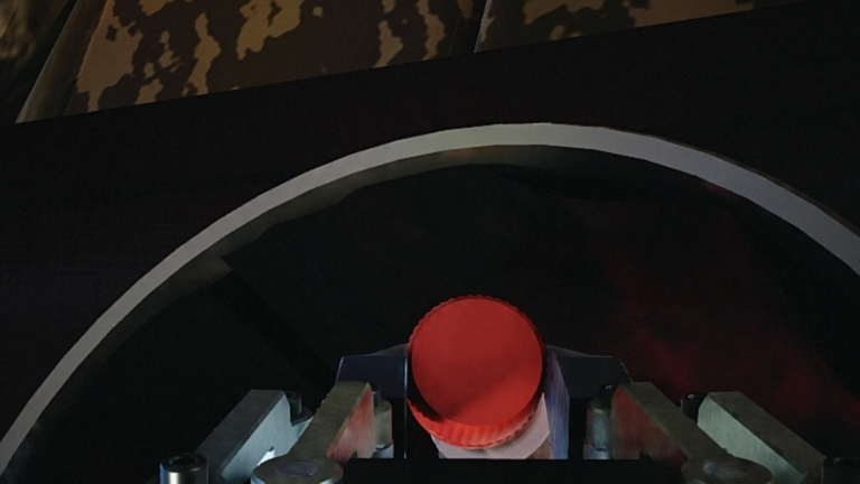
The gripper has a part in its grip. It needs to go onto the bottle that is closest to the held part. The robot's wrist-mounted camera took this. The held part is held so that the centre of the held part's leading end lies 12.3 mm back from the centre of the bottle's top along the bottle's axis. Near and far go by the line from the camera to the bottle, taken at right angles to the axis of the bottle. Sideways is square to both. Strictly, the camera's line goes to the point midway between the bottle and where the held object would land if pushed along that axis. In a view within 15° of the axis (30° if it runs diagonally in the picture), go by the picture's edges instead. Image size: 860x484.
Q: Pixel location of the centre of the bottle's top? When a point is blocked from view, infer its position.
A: [490, 402]
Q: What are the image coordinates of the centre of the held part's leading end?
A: [472, 380]
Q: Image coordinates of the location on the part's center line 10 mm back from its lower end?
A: [474, 369]
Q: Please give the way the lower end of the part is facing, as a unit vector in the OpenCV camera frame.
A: [-0.02, 0.36, 0.93]
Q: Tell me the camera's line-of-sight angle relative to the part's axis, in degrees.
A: 14°
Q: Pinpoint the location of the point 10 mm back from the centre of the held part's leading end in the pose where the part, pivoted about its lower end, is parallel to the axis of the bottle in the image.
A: [455, 361]
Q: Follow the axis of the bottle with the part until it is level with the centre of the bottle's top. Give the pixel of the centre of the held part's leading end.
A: [491, 403]
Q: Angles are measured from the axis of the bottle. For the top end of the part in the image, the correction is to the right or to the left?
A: left
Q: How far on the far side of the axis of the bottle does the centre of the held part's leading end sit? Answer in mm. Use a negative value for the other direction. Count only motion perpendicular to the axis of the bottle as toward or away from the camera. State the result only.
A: 0
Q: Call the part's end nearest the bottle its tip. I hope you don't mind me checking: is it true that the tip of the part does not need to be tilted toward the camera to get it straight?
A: No
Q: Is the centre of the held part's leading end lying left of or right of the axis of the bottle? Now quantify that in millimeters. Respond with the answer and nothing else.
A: 0 mm
